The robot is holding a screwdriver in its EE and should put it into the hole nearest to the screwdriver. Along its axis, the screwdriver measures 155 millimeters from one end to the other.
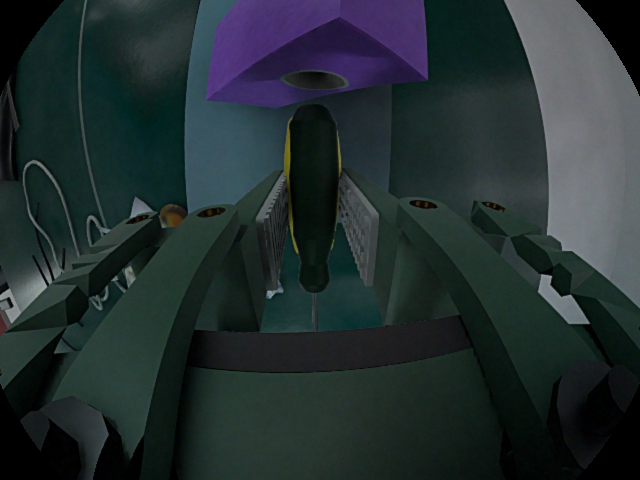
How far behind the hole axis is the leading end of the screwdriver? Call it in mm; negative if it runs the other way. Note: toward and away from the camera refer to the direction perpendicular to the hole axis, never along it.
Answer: 0.6
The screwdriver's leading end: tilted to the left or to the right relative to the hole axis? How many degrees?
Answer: 3.4° left
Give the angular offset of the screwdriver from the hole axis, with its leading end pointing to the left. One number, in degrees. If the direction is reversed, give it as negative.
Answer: 3.4
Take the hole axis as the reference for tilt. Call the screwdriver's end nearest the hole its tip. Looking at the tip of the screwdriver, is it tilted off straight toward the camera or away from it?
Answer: Away
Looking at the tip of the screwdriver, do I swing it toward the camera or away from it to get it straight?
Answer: Toward
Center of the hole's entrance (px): (315, 81)
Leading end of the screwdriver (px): (312, 105)
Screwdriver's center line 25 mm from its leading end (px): (312, 155)
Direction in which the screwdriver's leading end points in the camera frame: [0.00, -0.97, -0.26]
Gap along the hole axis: 12.5 mm
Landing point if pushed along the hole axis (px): (314, 81)
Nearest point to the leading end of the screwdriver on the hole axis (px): (313, 104)
